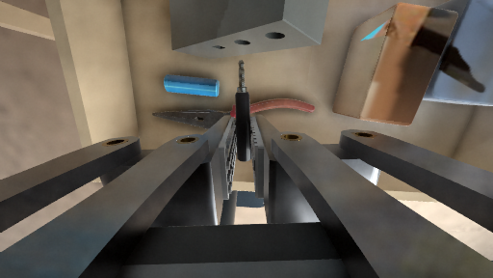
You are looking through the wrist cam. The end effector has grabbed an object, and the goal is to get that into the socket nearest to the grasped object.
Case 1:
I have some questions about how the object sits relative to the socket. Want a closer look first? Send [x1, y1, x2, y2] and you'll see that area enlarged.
[160, 0, 290, 130]
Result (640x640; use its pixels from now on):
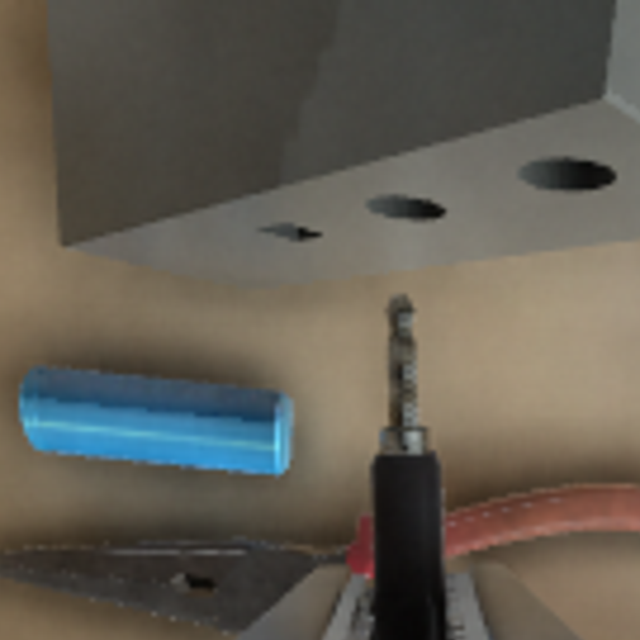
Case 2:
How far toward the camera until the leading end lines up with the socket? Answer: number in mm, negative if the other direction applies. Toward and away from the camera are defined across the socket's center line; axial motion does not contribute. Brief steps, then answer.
Leading end at [399, 294], socket at [406, 209]
Gap along the axis ≈ 9.9 mm
Pushed straight in, it lands at [405, 194]
Its miss has a component of 14.6 px toward the camera
Scale that way ≈ 2.61 px/mm
Offset = 14.6 / 2.61 = 5.6 mm
Final answer: -5.6
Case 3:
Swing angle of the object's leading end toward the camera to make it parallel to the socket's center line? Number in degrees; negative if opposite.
-4
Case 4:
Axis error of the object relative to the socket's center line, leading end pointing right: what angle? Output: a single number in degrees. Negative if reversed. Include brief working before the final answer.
Leading end at [399, 294]
30 mm back along its center line: [408, 557]
If it were straight, that would be at [382, 560]
The difference has a component of 26.1 px right
At about 7.98 px/mm, that's 26.1 / 7.98 = 3.3 mm
Its rear end leans asin(3.3 / 30) = 6° that way, so its leading end points left
Final answer: -6
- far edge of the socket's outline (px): [405, 220]
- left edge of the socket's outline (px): [365, 204]
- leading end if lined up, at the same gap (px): [400, 302]
